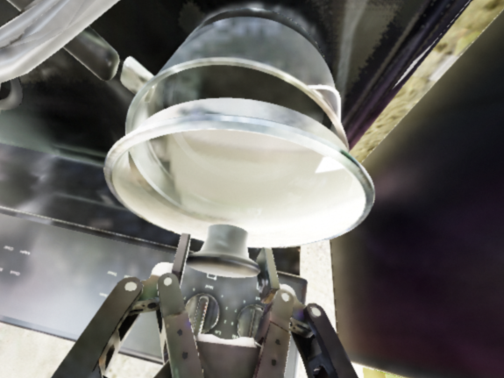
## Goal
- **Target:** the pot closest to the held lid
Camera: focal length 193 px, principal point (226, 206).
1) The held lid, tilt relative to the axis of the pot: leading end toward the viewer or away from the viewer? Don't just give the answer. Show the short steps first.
If it were straight, the held lid would be seen about 54° from end-on
It's seen about 59° from end-on
Its back end leans 59 - 54 = 5° away from the viewer, so its leading end points toward the viewer
Answer: toward
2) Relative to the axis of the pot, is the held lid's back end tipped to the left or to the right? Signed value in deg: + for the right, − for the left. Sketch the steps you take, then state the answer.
Leading end at (234, 192)
50 mm back along its center line: (228, 242)
If it were straight, that would be at (223, 240)
The difference has a component of 5.0 px to the right
At about 1.2 px/mm, that's 5.0 / 1.2 = 4.2 mm
Its back end leans asin(4.2 / 50) = 5° that way, so its leading end points to the left
Answer: 5
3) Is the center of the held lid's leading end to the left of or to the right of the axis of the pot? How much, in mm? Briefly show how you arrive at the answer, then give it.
Leading end at (234, 192), pot at (228, 179)
Gap along the axis ≈ 13.8 mm
Pushed straight in, it lands at (237, 181)
Its miss has a component of 9.1 px to the right
Scale that way ≈ 1.0 px/mm
Offset = 9.1 / 1.0 = 9.1 mm
Answer: right, 9.1 mm
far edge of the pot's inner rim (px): (219, 222)
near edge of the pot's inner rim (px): (252, 66)
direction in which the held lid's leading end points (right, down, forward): [0.13, -0.89, 0.44]
